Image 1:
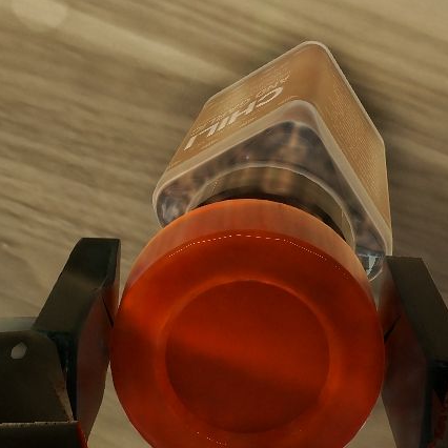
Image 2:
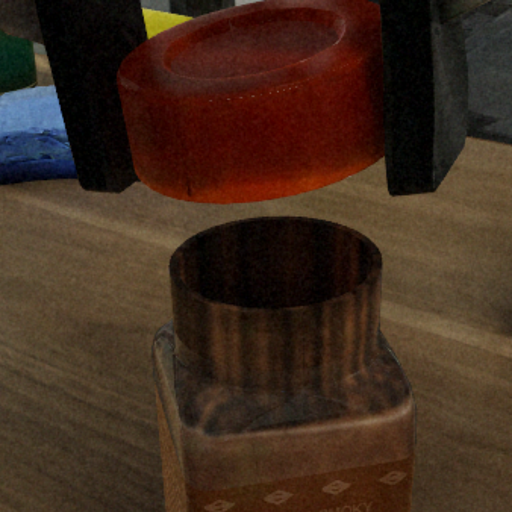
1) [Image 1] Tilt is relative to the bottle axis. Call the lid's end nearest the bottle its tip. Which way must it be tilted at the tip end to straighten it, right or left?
right
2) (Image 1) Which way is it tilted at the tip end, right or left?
left
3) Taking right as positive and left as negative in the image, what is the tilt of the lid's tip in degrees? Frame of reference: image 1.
-5°
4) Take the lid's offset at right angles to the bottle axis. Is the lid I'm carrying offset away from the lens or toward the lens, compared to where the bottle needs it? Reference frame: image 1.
It's offset toward the lens.
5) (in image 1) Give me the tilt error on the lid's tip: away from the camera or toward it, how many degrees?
Away from the camera, 6°
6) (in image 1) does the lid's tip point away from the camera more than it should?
yes
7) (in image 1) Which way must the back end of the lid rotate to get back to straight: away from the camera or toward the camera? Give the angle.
Away from the camera, 6°
